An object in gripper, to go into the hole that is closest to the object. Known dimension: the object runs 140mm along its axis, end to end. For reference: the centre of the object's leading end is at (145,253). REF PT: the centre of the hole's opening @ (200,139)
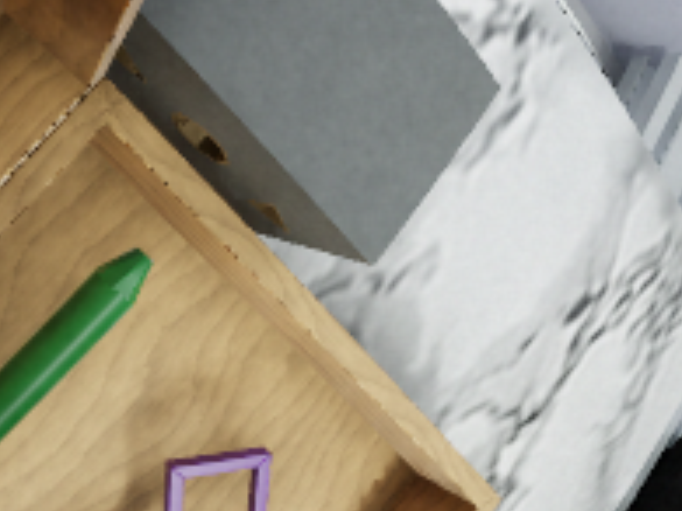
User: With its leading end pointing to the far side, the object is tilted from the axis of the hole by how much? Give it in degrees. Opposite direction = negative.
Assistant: -5
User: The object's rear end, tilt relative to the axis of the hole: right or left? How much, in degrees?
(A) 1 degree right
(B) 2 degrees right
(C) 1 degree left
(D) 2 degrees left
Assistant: D
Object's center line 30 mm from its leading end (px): (25,378)
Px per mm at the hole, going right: 5.5
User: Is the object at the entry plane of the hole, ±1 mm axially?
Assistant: No
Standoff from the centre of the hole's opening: 22.5 mm
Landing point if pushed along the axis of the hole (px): (228,158)
